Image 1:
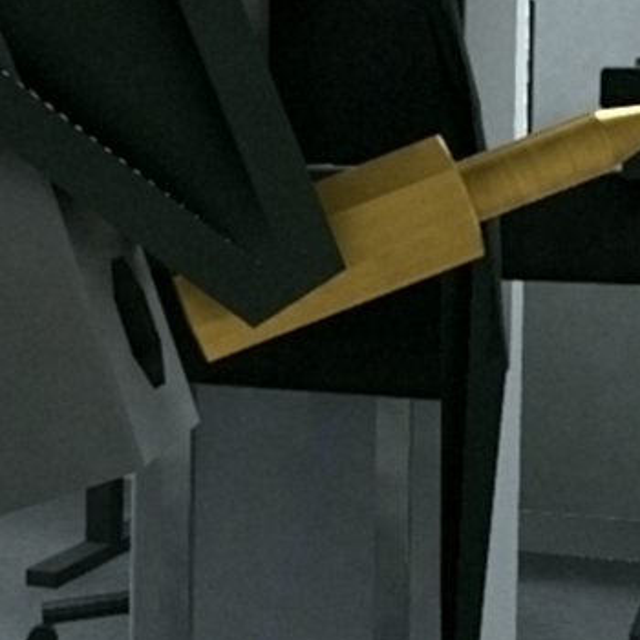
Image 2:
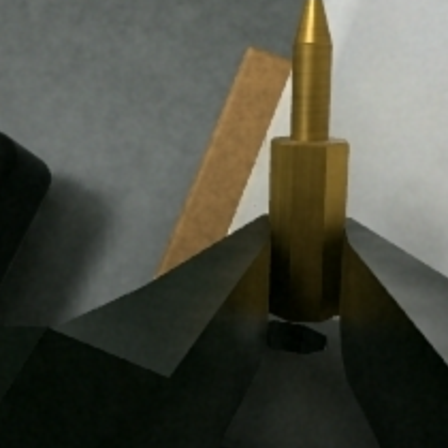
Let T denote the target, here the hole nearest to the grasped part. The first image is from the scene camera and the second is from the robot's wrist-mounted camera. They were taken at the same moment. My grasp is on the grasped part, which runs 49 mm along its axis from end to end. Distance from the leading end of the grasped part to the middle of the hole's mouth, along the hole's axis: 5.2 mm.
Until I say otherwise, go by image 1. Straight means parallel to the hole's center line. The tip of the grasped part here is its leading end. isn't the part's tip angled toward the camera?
yes

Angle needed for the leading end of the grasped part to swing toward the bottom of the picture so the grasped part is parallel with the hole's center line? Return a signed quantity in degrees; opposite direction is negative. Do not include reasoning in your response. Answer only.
-2

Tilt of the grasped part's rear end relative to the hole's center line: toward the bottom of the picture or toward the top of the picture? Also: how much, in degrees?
2 deg up

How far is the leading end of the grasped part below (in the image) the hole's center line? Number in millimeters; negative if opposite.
0

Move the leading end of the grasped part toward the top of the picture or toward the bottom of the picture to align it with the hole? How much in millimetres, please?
0 mm

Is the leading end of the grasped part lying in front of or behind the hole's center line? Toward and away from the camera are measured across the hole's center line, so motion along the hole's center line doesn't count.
In front

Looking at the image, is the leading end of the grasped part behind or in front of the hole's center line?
In front

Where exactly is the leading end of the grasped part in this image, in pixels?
(184, 301)

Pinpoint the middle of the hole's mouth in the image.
(138, 321)

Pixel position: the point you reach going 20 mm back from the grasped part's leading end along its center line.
(381, 225)

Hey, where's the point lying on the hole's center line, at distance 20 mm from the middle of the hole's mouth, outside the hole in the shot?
(334, 255)

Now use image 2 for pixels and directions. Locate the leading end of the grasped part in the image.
(303, 309)

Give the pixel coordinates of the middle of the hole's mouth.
(289, 336)

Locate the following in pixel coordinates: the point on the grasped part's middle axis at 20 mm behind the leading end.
(307, 190)

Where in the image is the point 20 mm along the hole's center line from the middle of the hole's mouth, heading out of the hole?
(308, 220)

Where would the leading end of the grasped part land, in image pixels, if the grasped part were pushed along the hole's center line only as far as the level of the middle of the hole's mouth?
(298, 338)

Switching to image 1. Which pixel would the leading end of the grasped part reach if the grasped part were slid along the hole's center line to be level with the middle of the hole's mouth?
(133, 319)

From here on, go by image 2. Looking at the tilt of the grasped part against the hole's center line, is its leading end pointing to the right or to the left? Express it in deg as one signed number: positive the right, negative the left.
7

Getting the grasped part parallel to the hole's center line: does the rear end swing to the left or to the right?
Right
